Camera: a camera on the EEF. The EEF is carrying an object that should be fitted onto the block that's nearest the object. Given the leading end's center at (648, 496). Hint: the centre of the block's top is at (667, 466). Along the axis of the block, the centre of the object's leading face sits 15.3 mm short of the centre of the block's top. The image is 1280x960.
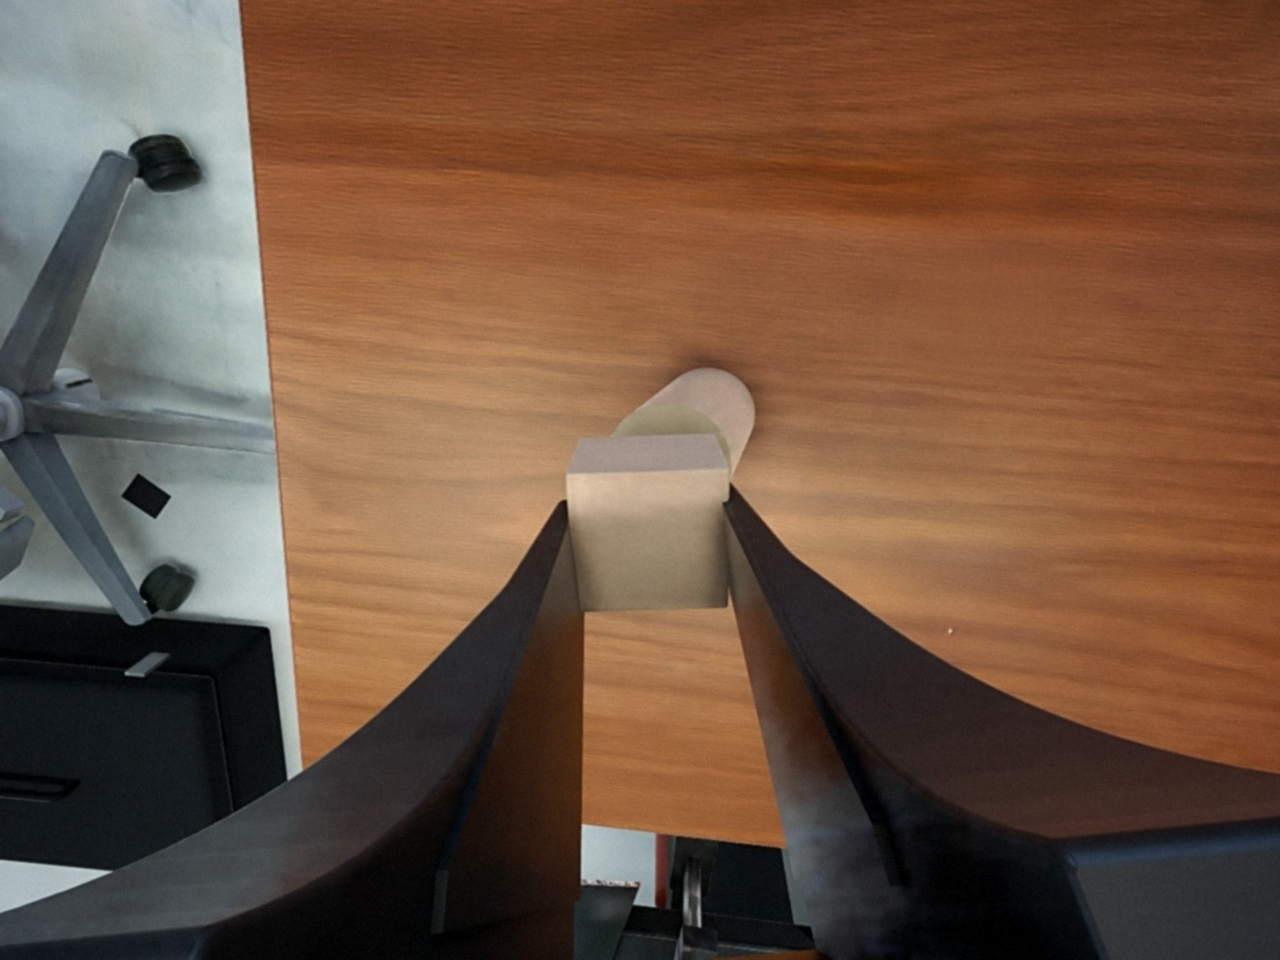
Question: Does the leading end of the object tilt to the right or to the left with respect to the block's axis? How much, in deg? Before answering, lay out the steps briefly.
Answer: Leading end at (648, 496)
20 mm back along its center line: (649, 528)
If it were straight, that would be at (642, 528)
The difference has a component of 6.7 px to the right
At about 5.01 px/mm, that's 6.7 / 5.01 = 1.3 mm
Its tail end leans asin(1.3 / 20) = 4° that way, so its leading end points to the left
So: left, 4°
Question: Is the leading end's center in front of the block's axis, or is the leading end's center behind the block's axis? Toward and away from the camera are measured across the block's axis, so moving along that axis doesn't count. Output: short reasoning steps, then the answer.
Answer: Leading end at (648, 496), block at (667, 466)
Gap along the axis ≈ 15.3 mm
Pushed straight on, it lands at (651, 476)
Its miss has a component of 12.3 px away from the viewer
Scale that way ≈ 3.88 px/mm
Offset = 12.3 / 3.88 = 3.2 mm
So: behind
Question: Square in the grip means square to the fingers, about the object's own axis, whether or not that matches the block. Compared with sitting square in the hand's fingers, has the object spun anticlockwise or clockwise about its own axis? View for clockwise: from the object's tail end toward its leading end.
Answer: clockwise
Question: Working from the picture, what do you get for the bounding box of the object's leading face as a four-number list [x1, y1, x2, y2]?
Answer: [578, 432, 715, 556]
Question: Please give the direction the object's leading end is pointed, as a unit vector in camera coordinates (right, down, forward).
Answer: [0.00, -0.30, 0.95]
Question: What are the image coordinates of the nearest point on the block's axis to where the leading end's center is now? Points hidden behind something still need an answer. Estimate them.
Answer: (665, 485)
